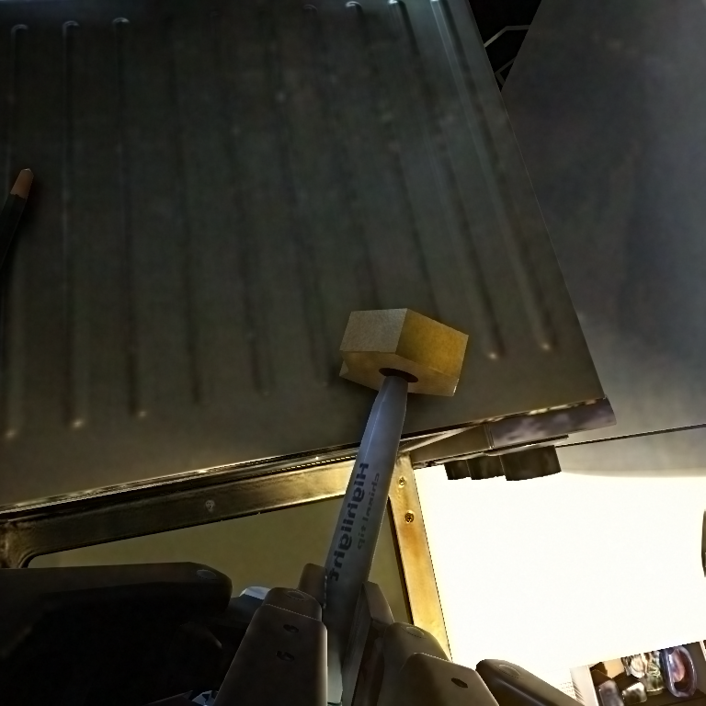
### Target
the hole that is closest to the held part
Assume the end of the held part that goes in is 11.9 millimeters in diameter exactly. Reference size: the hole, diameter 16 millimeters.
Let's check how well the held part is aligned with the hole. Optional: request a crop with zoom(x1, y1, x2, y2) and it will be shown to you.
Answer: zoom(300, 340, 450, 490)
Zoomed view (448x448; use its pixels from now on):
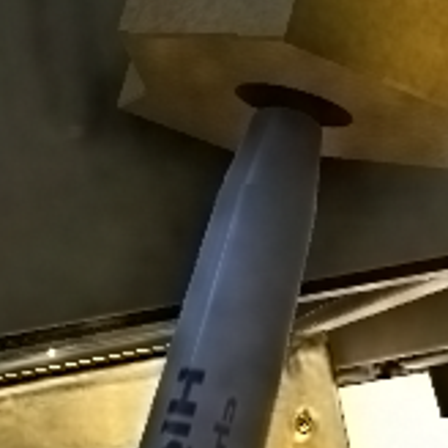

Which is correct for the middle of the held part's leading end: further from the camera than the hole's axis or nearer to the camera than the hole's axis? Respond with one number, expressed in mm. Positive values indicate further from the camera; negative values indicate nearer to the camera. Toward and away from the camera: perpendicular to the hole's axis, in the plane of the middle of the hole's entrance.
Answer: -2.4

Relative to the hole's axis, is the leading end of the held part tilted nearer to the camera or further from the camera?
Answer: Further

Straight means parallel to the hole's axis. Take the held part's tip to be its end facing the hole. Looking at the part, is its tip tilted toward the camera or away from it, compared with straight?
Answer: away

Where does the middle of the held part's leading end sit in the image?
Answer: (287, 123)

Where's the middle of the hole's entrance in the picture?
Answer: (293, 105)

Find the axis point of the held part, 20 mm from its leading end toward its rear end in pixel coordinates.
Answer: (250, 266)

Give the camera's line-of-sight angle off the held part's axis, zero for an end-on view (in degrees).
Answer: 63

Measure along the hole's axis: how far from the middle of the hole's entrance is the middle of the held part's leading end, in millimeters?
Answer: 3.2 mm

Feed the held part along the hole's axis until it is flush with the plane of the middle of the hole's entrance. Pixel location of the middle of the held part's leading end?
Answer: (293, 100)

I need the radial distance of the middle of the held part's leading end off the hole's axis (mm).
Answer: 2.4
